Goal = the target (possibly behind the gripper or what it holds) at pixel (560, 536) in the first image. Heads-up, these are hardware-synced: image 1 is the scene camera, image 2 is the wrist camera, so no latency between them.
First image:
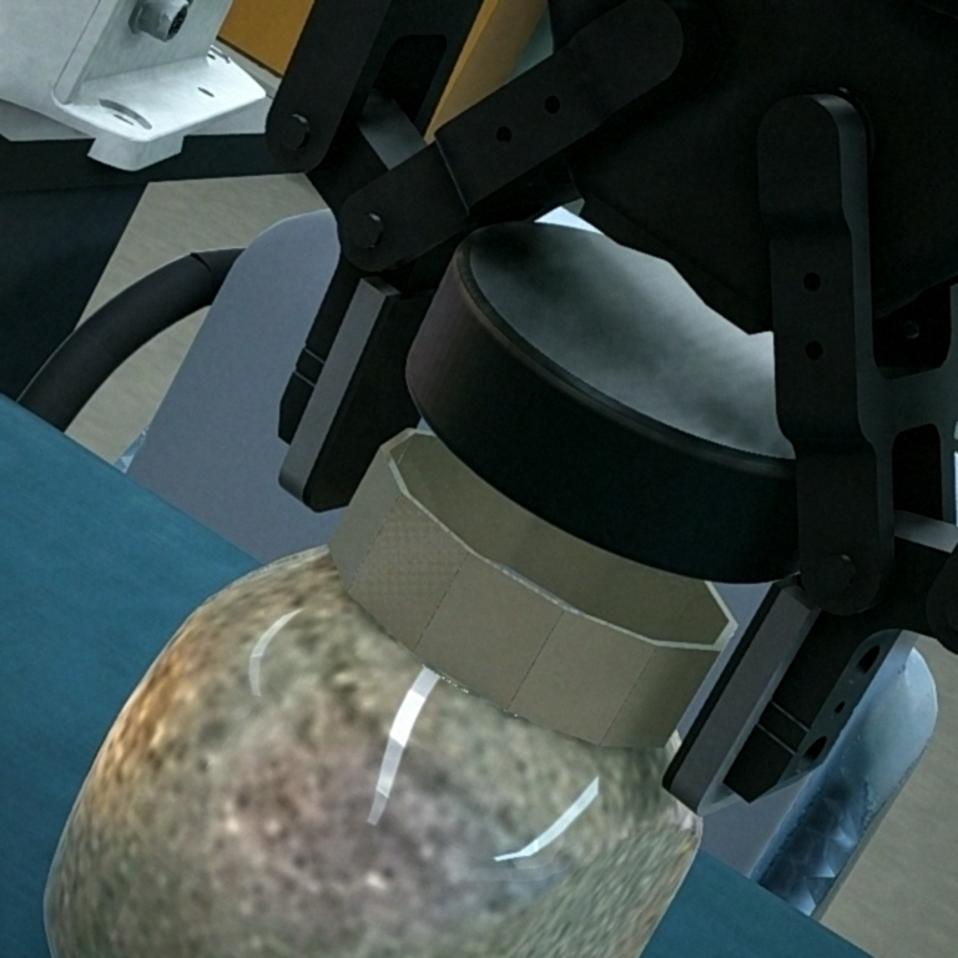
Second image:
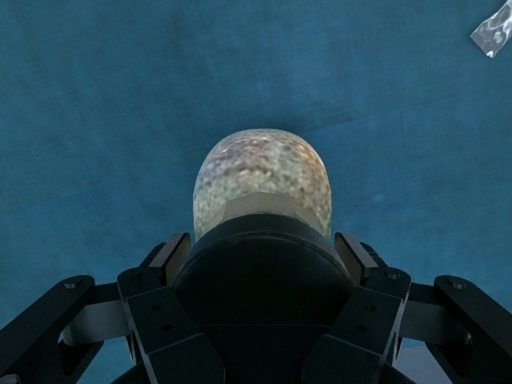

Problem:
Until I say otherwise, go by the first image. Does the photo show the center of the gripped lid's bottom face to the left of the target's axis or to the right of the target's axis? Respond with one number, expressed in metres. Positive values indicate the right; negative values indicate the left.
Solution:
0.0006

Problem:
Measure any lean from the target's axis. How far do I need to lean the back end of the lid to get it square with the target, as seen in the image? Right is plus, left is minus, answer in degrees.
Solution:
2.9°

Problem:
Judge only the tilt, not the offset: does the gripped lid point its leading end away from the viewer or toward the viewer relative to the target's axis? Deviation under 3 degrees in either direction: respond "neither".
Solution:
away

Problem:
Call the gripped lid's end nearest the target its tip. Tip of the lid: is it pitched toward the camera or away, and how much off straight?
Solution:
Away, 7.7°
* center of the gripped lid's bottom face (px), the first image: x=611, y=455
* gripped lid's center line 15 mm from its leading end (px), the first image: x=654, y=368
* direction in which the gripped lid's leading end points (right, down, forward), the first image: [-0.39, 0.82, 0.41]
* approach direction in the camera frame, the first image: [-0.47, 0.84, 0.28]
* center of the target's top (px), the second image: x=263, y=268
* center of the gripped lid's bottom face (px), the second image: x=262, y=291
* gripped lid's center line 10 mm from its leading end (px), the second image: x=262, y=307
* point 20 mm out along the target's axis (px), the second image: x=264, y=301
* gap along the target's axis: 0.0143 m
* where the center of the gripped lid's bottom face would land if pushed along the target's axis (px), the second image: x=262, y=269
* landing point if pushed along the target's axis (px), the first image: x=564, y=538
